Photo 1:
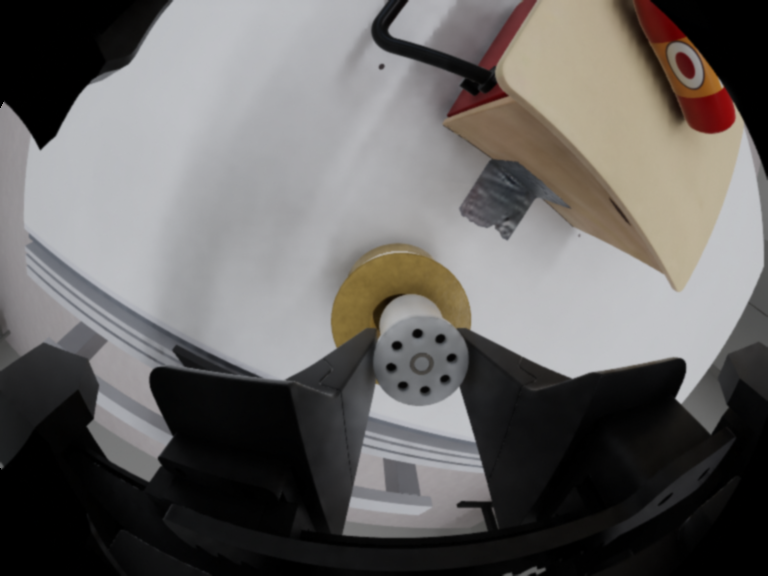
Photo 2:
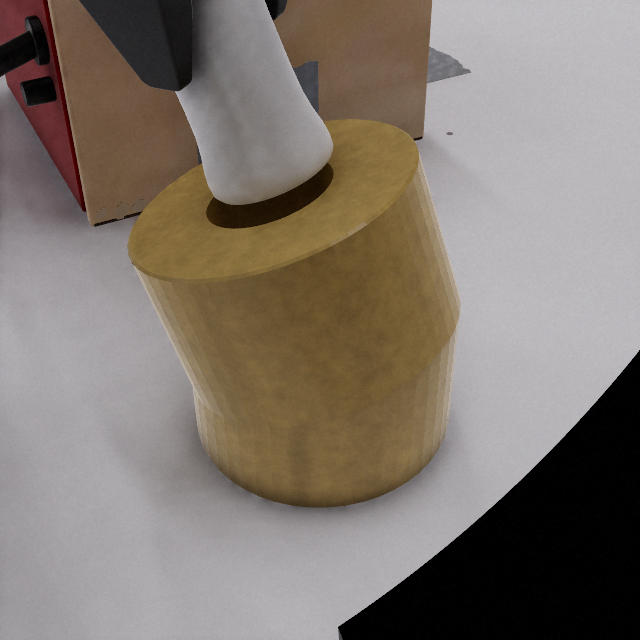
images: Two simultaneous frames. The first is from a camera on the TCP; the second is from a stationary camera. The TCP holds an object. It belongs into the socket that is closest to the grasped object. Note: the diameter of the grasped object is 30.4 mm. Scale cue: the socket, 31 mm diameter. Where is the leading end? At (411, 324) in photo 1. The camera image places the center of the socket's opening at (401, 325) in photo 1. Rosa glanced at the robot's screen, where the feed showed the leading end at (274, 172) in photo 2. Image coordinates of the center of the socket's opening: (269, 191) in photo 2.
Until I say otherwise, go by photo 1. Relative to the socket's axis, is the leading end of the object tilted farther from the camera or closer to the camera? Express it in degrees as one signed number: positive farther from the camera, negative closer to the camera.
+3.4
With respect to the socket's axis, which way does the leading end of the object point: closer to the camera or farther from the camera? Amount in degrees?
farther, 3.4°
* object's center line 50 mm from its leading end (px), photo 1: (420, 358)
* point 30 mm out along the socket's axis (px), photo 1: (404, 345)
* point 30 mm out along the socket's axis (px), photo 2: (223, 71)
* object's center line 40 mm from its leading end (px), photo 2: (203, 9)
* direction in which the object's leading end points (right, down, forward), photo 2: [0.36, 0.79, 0.50]
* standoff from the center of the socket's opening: 2.4 mm
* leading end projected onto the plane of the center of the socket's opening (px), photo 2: (277, 181)
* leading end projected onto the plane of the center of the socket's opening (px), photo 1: (410, 323)
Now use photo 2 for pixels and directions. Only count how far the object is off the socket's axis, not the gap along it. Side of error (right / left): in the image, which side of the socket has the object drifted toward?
Right
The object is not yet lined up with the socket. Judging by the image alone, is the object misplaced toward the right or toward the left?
Toward the right
